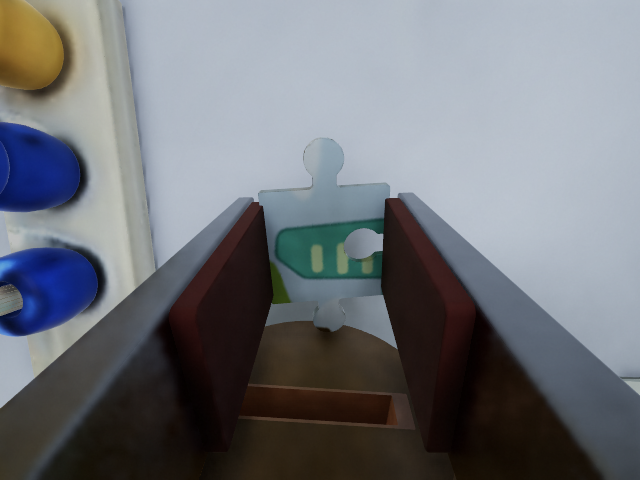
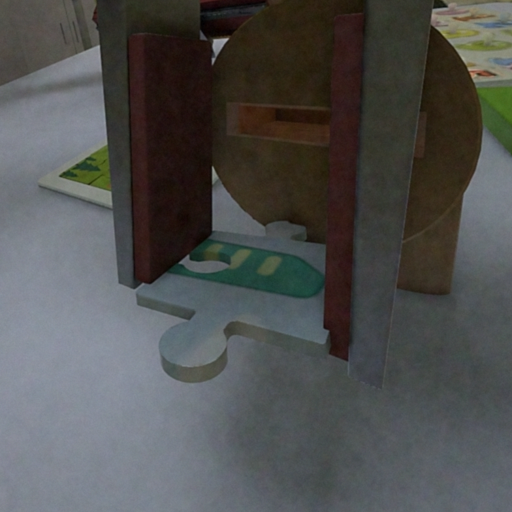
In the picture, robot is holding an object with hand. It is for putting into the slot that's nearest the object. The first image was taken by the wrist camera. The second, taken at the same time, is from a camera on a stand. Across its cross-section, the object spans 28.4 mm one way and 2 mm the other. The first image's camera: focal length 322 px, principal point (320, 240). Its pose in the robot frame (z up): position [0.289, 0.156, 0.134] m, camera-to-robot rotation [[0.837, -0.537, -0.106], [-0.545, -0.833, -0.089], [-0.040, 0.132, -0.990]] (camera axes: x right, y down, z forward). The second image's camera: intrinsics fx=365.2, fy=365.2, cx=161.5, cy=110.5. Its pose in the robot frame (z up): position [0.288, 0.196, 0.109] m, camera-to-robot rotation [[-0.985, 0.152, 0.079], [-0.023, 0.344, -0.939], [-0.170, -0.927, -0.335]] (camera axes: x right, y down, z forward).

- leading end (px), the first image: (329, 329)
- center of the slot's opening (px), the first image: (311, 404)
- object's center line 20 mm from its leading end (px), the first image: (327, 263)
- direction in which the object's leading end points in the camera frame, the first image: [0.04, 0.91, 0.42]
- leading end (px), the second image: (290, 225)
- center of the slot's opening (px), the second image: (309, 125)
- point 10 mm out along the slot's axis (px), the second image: (293, 133)
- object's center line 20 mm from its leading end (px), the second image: (260, 263)
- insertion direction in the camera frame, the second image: [0.63, -0.11, 0.77]
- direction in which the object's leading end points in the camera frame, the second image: [0.56, -0.08, 0.82]
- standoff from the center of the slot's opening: 0 mm
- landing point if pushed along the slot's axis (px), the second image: (291, 224)
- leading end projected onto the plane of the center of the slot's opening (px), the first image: (329, 330)
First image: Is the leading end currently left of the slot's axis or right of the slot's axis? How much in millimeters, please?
3 mm right
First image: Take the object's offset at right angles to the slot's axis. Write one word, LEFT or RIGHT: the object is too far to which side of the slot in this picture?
RIGHT
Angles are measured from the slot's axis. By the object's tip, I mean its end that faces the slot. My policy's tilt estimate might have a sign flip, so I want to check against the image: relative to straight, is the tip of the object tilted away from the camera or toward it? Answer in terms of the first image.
The tip is tilted away from the camera.
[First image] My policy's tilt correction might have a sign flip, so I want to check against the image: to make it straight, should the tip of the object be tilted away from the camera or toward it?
The tip should be tilted toward the camera.
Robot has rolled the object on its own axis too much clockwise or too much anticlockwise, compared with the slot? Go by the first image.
anticlockwise
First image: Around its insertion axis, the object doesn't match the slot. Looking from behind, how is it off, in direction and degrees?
Counter-clockwise by 7°
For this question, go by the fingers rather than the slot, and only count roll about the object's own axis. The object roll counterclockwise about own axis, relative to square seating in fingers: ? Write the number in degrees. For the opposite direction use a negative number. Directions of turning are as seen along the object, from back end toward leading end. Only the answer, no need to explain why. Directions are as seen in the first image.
+7
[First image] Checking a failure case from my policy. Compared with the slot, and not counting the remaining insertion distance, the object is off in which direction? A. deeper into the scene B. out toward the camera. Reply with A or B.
A
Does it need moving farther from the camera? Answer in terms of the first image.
No.
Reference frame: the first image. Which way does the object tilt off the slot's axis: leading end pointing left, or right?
right
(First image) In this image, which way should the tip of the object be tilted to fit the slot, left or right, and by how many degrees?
Left, 5 degrees
